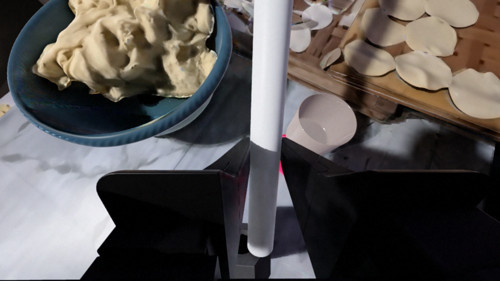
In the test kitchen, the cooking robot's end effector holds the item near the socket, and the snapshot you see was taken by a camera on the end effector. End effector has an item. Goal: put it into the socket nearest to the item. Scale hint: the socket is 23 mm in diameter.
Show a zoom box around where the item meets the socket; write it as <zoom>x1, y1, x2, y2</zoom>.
<zoom>160, 131, 310, 281</zoom>
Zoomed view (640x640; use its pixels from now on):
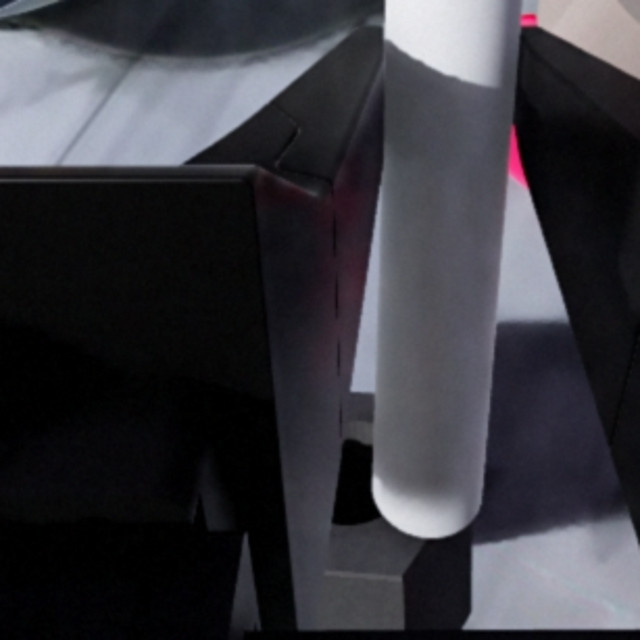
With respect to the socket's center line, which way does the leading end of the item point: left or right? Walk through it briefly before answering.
Leading end at [426, 486]
50 mm back along its center line: [440, 245]
If it were straight, that would be at [422, 245]
The difference has a component of 17.6 px right
At about 6.1 px/mm, that's 17.6 / 6.1 = 2.9 mm
Its back end leans asin(2.9 / 50) = 3° that way, so its leading end points left
=> left
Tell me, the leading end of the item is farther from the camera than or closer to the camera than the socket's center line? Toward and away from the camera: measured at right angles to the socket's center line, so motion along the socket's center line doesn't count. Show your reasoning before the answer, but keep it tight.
Leading end at [426, 486], socket at [351, 469]
Gap along the axis ≈ 1.6 mm
Pushed straight in, it lands at [426, 493]
Its miss has a component of 28.4 px closer to the camera
Scale that way ≈ 4.68 px/mm
Offset = 28.4 / 4.68 = 6.1 mm
=> closer
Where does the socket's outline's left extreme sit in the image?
[291, 471]
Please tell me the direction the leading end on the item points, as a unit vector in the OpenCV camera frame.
[-0.03, 0.96, 0.27]
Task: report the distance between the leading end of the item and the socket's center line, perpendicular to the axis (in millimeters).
15.2 mm
